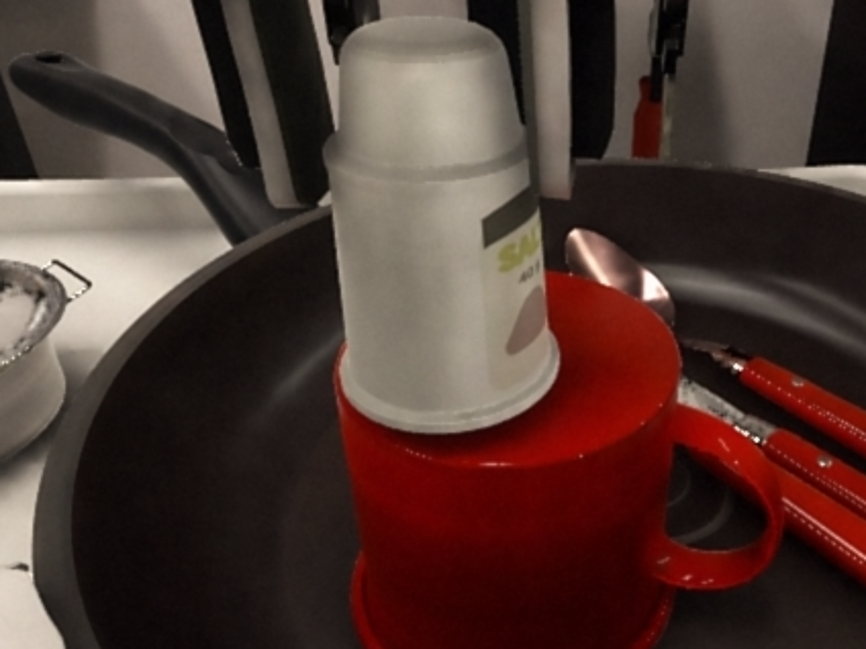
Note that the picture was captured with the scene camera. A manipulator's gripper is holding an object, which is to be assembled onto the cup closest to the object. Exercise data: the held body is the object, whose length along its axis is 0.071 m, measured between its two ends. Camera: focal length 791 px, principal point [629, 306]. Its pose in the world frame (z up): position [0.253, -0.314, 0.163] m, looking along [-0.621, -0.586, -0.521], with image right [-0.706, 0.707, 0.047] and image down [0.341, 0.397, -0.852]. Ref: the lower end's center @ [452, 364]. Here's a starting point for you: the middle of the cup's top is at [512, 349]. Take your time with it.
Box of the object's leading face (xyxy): [341, 307, 558, 434]
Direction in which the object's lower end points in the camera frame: [-0.04, 0.85, 0.53]
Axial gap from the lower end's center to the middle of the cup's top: 5.4 mm
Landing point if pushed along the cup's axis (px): [454, 383]
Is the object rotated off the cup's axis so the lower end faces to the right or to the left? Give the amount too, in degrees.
0.2° right
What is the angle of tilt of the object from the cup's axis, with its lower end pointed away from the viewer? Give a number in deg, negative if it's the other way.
0.5
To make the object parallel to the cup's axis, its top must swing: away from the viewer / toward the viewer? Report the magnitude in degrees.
0.5° away
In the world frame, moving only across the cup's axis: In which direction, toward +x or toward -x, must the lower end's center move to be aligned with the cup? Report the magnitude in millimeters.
18.0 mm -x
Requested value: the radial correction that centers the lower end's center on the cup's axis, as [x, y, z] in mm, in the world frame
[-18.0, -2.2, 0.0]
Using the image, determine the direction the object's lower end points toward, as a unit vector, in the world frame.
[-0.01, -0.01, -1.00]
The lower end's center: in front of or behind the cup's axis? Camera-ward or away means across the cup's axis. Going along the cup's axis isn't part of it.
In front
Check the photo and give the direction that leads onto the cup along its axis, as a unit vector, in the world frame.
[0.00, 0.00, -1.00]
